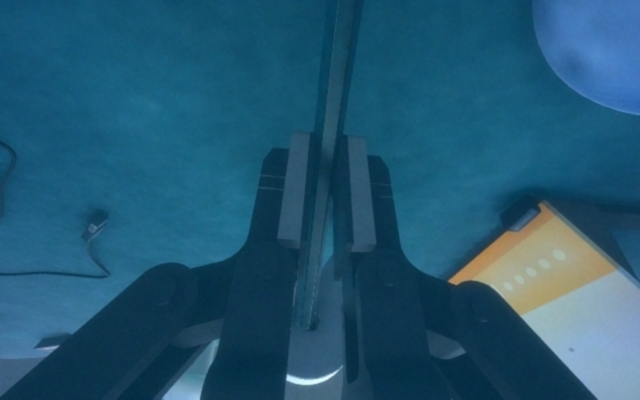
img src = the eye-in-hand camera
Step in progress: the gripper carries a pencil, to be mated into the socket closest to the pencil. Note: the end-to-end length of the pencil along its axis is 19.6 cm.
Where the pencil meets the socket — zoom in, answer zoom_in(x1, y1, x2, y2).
zoom_in(260, 260, 360, 360)
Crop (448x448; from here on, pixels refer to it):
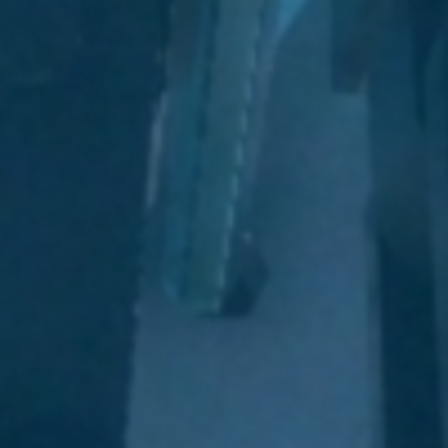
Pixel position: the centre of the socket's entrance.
(222, 272)
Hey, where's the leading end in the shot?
(199, 281)
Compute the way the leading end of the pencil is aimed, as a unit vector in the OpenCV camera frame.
[-0.10, 0.76, 0.64]
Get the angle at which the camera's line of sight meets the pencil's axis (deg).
29°
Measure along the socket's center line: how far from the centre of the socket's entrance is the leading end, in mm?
Unclear from nearly end-on: probably 0 to 8 mm. A side view would settle it.
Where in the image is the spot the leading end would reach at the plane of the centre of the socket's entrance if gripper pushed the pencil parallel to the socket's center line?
(198, 286)
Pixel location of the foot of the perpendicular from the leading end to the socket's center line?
(223, 267)
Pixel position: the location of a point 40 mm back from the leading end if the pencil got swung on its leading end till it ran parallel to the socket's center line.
(222, 164)
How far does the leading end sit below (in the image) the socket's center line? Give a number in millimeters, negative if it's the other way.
2
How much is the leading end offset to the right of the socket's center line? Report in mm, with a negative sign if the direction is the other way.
-3
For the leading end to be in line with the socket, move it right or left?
Right
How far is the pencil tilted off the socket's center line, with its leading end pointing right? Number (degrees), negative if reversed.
0
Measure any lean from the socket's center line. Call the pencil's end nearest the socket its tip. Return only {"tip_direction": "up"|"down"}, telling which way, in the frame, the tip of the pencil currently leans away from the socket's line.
{"tip_direction": "down"}
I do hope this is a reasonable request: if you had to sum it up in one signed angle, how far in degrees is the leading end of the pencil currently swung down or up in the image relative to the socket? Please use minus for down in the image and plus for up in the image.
-15°
